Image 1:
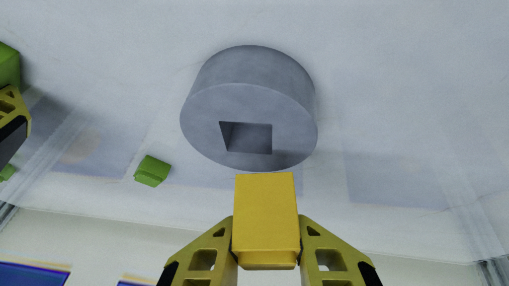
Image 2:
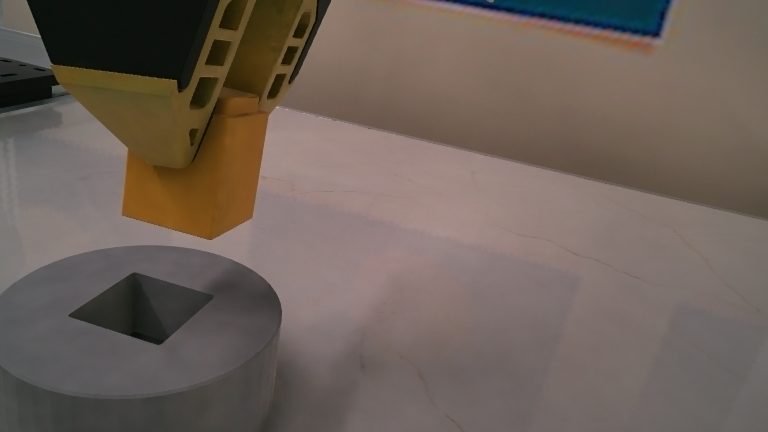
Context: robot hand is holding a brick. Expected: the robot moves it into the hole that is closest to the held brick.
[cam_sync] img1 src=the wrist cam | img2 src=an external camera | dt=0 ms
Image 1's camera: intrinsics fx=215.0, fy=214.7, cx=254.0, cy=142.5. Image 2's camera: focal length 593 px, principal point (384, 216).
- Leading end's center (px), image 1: (265, 185)
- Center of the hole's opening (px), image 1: (247, 139)
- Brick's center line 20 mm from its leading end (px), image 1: (266, 218)
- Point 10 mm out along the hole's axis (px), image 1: (244, 151)
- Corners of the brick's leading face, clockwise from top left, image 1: (235, 174), (293, 171), (290, 194), (243, 196)
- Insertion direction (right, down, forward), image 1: [0.13, -0.80, 0.59]
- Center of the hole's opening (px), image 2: (145, 305)
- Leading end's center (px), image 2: (190, 216)
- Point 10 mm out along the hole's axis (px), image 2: (145, 279)
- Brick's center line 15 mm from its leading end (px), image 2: (196, 173)
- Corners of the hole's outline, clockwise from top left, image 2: (66, 316), (133, 271), (215, 296), (159, 345)
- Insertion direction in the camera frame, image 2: [-0.16, 0.91, 0.38]
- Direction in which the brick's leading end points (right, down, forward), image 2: [-0.21, 0.94, 0.26]
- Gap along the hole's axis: 0.0291 m
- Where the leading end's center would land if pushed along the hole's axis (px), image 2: (187, 290)
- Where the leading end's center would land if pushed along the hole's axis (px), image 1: (269, 146)

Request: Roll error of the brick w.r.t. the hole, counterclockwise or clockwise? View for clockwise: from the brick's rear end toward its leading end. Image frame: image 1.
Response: Counterclockwise

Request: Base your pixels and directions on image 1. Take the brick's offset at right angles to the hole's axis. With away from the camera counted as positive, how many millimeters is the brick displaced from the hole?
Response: 4.4 mm

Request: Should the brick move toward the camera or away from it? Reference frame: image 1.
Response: toward

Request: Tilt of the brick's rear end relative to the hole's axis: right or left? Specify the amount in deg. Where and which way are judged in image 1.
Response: 8° right

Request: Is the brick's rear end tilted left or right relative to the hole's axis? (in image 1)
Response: Right
